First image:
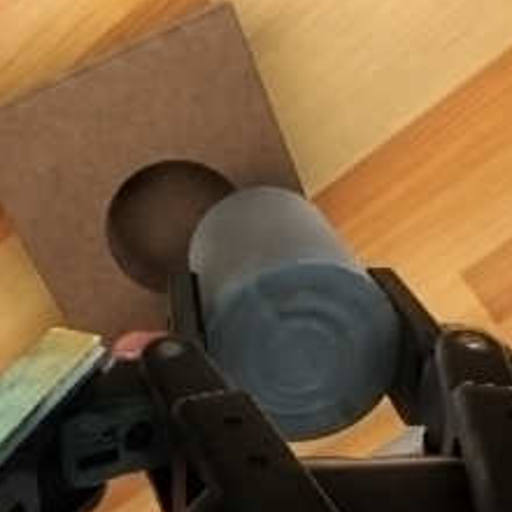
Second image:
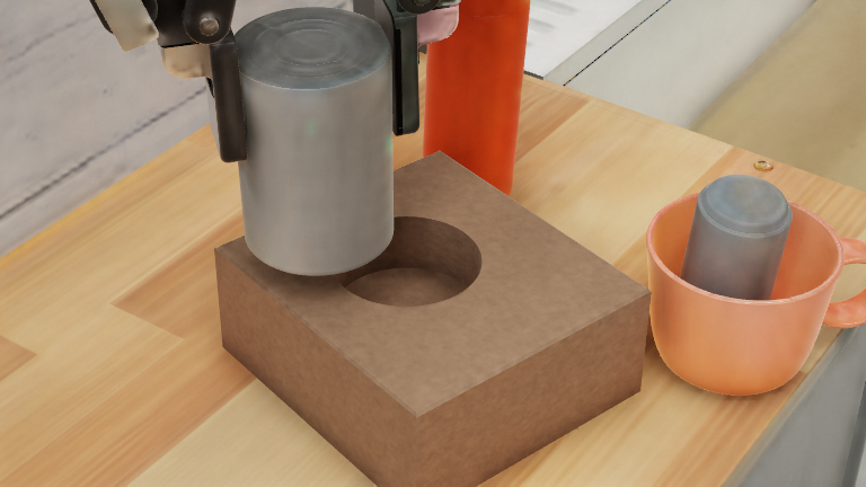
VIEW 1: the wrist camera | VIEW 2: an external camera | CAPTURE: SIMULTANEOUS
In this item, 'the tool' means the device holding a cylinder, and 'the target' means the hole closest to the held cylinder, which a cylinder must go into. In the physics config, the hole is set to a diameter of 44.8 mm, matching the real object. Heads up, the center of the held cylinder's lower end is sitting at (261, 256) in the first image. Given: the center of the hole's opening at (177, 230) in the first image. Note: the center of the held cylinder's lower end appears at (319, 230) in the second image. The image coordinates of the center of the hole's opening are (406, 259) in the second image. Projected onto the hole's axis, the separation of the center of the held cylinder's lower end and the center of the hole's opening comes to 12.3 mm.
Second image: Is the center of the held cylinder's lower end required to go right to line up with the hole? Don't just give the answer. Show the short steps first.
Leading end at (319, 230), hole at (406, 259)
Gap along the axis ≈ 12.3 mm
Pushed straight in, it lands at (320, 264)
Its miss has a component of 85.7 px left
Scale that way ≈ 3.4 px/mm
Offset = 85.7 / 3.4 = 25.2 mm
Answer: yes
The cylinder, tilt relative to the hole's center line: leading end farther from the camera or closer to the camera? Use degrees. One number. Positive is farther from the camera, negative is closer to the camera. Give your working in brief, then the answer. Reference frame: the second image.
If it were straight, the cylinder would be seen about 55° from end-on
It's seen about 53° from end-on
Its back end leans 55 - 53 = 2° closer to the camera, so its leading end points farther from the camera
Answer: 2
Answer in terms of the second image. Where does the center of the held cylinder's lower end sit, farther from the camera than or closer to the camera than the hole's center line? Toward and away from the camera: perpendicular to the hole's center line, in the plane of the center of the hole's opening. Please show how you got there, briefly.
The second image: leading end at (319, 230), hole at (406, 259)
The first image: leading end at (261, 256), hole at (177, 230)
Let g be the gap along the axis, d the offset away from the second image's camera, and s the offset to the right in the second image
s ≈ -25.2 mm
In the second image it looks 8.4 mm out along the axis: 0.8 g + 0.59 d + 0.02 s = 8.4
In the first image it looks 8.5 mm out along the axis: 0.33 g + 0.91 d - 0.23 s = 8.5
Solving: g = 12.2 mm, d = -1.5 mm
Answer: closer
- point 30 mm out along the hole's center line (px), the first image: (178, 267)
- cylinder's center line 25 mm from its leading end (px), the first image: (274, 289)
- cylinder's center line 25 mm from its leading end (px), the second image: (315, 159)
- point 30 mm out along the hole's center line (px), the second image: (406, 175)
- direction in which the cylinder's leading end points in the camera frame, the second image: [0.00, 0.80, 0.60]
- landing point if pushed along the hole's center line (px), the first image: (256, 242)
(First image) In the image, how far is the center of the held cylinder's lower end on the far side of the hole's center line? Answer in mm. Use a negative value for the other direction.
8.8
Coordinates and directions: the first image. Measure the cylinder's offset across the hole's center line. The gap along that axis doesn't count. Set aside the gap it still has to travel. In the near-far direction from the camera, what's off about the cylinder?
It's too far from the camera.
